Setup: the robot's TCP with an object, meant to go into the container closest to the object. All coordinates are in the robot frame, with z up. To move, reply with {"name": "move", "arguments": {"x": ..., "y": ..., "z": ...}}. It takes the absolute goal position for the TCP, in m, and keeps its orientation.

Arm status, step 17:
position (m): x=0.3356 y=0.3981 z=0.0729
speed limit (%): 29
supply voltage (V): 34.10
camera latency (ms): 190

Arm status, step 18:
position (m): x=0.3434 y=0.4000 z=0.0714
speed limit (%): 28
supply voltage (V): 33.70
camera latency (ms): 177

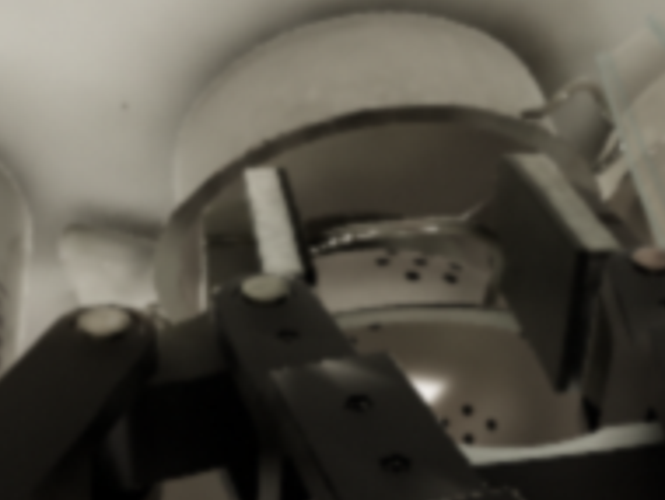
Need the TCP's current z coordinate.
0.0714 m
